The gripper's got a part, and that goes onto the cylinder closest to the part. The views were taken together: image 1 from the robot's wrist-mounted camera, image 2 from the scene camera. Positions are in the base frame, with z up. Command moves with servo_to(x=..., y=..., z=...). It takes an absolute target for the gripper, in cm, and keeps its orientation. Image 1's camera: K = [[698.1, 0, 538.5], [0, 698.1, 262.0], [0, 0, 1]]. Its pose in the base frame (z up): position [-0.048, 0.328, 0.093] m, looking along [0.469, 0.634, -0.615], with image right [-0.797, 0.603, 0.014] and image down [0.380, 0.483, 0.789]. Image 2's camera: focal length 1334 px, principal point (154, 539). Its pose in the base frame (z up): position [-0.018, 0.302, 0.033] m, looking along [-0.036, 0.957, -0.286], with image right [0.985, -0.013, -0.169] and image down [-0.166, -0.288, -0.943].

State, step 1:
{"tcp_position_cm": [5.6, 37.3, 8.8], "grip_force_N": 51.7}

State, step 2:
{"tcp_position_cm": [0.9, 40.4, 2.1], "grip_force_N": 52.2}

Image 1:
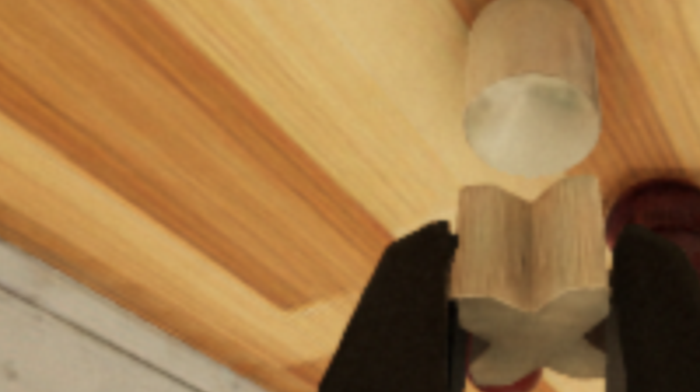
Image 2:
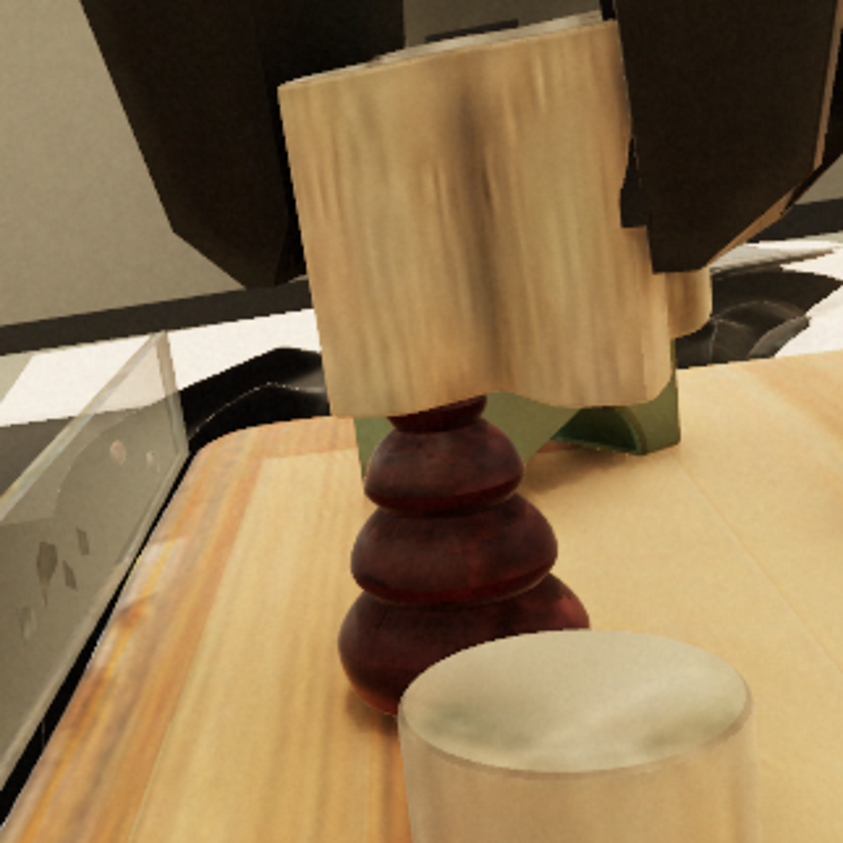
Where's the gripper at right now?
[0.9, 40.4, 2.1]
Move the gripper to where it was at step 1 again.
servo_to(x=5.6, y=37.3, z=8.8)
